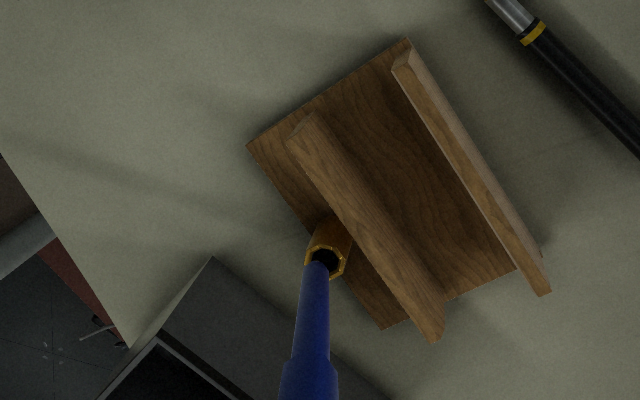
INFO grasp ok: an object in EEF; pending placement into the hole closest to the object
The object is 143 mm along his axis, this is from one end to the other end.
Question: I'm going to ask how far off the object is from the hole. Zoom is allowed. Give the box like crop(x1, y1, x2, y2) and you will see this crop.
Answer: crop(250, 220, 350, 320)
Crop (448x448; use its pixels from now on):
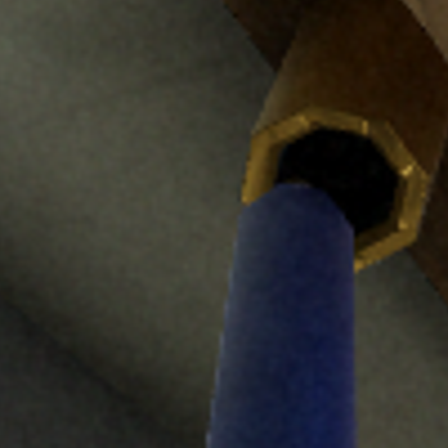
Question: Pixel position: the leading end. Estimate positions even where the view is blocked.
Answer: [296, 192]
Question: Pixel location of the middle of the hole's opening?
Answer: [333, 189]
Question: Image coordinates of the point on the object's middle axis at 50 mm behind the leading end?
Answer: [283, 388]
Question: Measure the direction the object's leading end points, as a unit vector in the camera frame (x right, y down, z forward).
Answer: [0.01, -0.18, 0.98]
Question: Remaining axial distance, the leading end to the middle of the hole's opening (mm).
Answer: 0.7 mm
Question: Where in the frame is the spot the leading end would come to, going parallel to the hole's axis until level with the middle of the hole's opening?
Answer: [297, 188]
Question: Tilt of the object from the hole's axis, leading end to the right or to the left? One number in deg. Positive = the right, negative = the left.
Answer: -5.1
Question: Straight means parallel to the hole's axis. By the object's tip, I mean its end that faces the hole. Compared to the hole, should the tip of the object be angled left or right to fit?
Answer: Right.
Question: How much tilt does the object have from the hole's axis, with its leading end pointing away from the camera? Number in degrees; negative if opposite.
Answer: +16.2
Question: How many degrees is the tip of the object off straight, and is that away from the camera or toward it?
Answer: 16.2°, away from the camera
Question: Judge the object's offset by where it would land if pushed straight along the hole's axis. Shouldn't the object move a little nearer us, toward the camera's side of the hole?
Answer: Yes
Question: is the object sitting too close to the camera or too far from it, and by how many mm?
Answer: too far from the camera, 1.2 mm
